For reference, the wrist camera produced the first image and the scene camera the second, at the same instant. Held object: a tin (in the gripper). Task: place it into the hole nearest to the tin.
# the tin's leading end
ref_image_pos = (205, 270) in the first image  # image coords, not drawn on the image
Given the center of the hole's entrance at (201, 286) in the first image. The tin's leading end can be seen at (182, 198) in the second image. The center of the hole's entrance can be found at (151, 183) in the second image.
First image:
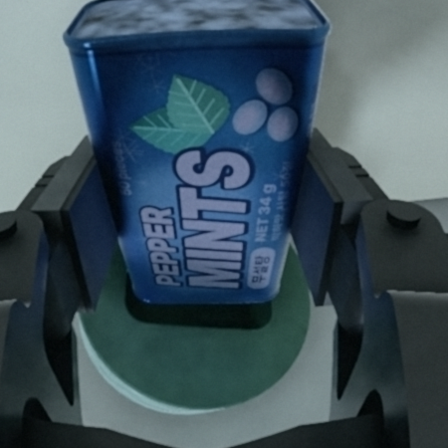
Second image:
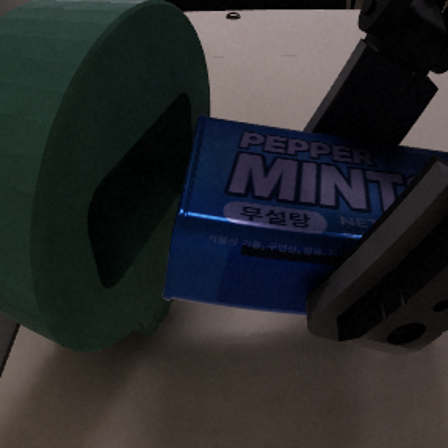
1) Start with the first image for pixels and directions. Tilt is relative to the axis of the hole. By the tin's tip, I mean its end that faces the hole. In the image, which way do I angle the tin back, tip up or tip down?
Tip up

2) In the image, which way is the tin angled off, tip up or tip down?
Tip down

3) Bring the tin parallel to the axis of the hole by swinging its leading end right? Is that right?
No

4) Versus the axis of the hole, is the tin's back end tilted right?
No

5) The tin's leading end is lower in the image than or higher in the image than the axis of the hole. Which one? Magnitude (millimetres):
Higher, 2 mm

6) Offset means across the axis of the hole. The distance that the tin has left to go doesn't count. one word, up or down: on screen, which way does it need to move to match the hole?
down
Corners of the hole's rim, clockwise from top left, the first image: (129, 240), (267, 254), (273, 329), (122, 320)
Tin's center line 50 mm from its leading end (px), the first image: (204, 135)
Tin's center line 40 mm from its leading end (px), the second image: (363, 224)
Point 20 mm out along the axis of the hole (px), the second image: (243, 204)
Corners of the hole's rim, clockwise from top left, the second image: (190, 82), (193, 172), (104, 301), (81, 202)
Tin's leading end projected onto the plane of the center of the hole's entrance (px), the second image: (153, 191)
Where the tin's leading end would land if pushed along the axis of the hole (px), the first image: (199, 279)

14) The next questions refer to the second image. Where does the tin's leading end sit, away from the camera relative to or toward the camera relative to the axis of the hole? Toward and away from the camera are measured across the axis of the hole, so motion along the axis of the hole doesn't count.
Away
